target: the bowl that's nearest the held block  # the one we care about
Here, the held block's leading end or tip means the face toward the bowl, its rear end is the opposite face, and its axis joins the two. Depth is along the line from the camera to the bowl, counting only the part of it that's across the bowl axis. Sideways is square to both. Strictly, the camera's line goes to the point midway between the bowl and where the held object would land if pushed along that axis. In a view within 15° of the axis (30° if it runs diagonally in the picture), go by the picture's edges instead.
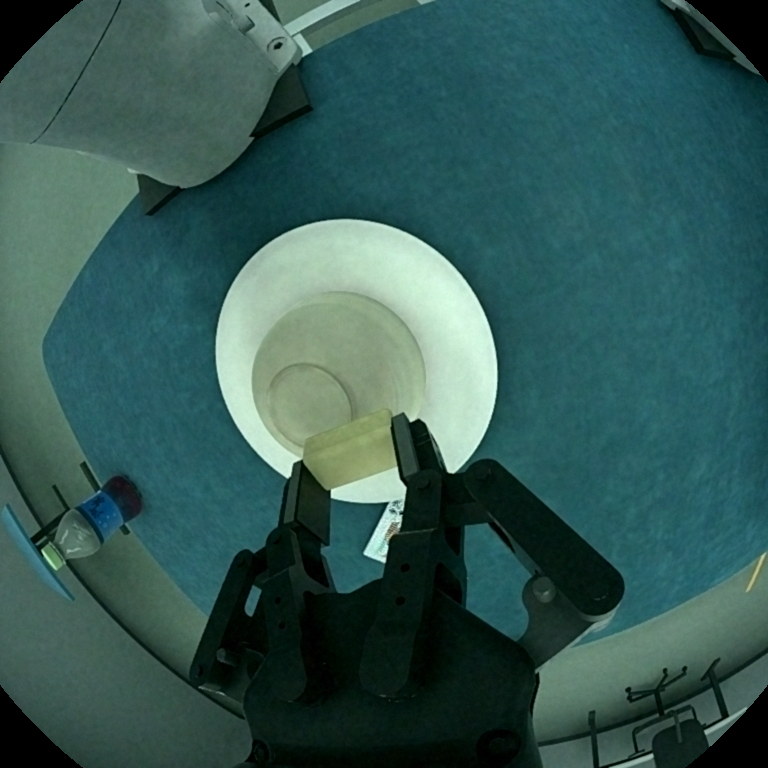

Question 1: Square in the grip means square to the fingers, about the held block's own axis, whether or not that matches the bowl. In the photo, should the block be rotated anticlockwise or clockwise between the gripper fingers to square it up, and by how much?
It should be rotated 6° anticlockwise between the fingers.

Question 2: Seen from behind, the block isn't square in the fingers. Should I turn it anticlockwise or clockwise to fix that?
anticlockwise

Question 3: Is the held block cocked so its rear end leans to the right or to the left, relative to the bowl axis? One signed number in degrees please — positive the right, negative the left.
+24

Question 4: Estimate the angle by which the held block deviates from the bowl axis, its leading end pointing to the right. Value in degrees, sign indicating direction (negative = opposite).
-24

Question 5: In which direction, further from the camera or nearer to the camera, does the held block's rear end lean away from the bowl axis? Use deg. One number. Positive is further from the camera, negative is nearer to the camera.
+1

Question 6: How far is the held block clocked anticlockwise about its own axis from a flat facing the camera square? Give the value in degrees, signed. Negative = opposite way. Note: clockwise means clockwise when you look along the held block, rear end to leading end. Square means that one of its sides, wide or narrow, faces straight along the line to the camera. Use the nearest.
+21

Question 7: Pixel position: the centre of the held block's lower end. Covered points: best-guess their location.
(354, 439)

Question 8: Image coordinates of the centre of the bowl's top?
(307, 409)

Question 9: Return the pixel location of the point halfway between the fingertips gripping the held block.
(357, 459)

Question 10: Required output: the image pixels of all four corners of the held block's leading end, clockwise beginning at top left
(301, 438), (388, 404), (406, 439), (325, 468)

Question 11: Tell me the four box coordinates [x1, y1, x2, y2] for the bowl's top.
[267, 364, 352, 450]

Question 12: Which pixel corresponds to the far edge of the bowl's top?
(286, 439)

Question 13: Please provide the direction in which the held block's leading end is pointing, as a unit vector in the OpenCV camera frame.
[-0.13, -0.56, 0.82]

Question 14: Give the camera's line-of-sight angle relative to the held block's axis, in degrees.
44

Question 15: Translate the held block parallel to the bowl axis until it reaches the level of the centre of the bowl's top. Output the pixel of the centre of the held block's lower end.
(364, 422)

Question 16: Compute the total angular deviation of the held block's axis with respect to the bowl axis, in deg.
24
